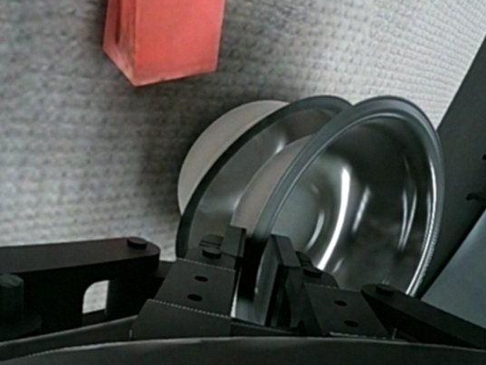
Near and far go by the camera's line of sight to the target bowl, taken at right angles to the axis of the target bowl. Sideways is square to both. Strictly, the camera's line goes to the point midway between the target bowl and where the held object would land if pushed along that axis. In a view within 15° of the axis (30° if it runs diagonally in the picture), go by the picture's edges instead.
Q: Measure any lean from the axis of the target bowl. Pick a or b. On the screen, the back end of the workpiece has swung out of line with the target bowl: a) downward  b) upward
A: b
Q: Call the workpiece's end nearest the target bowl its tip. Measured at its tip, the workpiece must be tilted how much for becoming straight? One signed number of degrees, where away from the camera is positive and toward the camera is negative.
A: -16°
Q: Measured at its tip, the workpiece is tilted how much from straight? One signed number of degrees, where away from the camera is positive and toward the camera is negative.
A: +16°
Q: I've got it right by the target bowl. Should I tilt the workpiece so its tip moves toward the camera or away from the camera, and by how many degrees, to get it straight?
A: Tip toward the camera, 16°
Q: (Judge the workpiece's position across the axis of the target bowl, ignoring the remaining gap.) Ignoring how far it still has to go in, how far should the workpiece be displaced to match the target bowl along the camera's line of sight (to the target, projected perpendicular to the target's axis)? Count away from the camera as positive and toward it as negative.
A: +25 mm
